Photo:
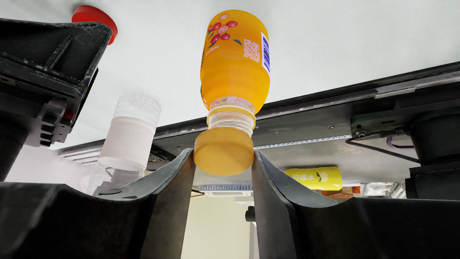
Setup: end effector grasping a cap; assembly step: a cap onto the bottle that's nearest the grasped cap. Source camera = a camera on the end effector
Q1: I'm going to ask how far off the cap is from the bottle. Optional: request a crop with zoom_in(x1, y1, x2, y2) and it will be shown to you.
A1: zoom_in(170, 90, 270, 190)
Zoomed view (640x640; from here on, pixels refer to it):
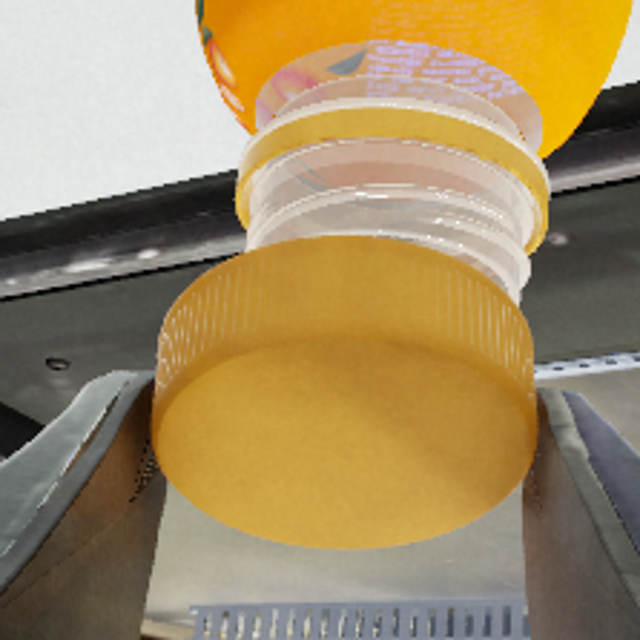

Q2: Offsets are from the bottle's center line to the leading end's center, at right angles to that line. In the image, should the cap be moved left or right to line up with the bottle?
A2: Right

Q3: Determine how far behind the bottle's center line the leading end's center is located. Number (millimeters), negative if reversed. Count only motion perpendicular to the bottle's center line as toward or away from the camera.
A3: -17

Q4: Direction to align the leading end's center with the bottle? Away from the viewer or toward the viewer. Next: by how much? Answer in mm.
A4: 17 mm away

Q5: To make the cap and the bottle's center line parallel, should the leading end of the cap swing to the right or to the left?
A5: right

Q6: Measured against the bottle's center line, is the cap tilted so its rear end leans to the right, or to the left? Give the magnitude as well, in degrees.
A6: 4 deg right

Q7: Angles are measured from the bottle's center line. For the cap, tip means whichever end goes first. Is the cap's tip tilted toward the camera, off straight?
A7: No.

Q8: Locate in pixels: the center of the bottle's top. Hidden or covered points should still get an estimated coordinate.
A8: [384, 295]

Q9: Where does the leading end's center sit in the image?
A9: [346, 361]

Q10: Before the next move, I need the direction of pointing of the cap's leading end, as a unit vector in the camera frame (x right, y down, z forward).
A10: [-0.01, -0.74, 0.68]

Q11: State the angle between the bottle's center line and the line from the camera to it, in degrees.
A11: 65

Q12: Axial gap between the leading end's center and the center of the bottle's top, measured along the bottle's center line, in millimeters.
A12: 16 mm

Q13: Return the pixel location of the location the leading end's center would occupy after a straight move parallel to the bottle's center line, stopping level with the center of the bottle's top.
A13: [359, 227]

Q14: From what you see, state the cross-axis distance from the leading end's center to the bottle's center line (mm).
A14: 17
